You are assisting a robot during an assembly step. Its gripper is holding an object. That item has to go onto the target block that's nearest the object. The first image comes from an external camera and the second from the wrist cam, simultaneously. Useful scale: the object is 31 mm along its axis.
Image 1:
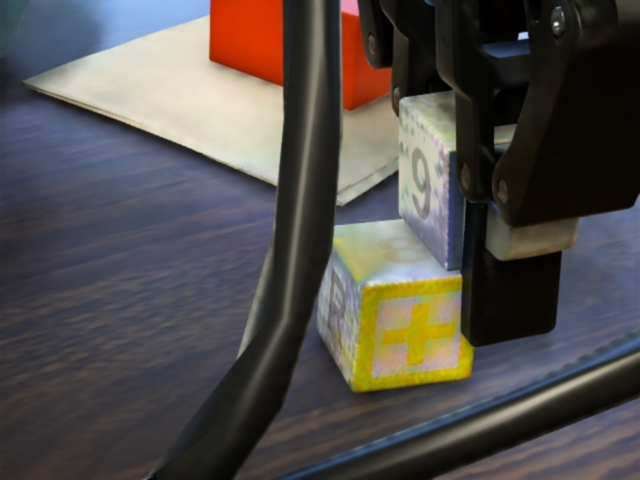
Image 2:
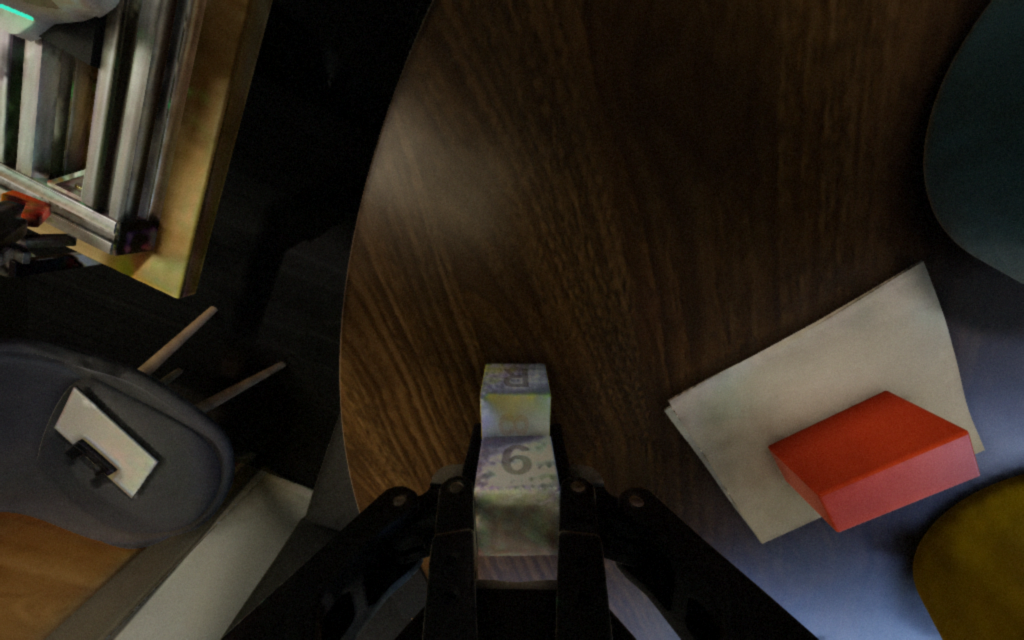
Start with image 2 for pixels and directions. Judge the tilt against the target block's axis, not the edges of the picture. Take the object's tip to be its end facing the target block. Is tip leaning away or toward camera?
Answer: away
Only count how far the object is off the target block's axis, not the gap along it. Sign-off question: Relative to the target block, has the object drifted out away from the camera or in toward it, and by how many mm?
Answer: Out away from the camera, 19.3 mm
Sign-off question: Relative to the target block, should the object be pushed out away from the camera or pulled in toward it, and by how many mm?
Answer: In toward the camera, 19.3 mm
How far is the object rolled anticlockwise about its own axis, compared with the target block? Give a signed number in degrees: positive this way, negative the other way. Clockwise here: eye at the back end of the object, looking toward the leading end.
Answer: 1
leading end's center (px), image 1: [479, 233]
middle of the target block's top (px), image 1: [402, 248]
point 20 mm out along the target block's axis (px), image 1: [409, 169]
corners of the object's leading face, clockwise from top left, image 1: [397, 215], [512, 195], [566, 252], [444, 274]
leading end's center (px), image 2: [517, 464]
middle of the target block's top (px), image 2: [515, 425]
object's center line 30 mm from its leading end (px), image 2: [517, 523]
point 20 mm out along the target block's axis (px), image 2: [515, 460]
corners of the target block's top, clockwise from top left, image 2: [479, 395], [551, 394], [549, 453], [481, 453]
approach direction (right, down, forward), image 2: [0.00, -0.33, 0.94]
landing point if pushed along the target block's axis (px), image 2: [516, 461]
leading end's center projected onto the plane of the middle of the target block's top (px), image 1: [479, 239]
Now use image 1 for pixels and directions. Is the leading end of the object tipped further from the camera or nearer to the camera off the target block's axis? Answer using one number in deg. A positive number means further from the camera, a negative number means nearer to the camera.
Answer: 2
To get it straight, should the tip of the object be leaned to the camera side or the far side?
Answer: Lean it 2° to the camera side.
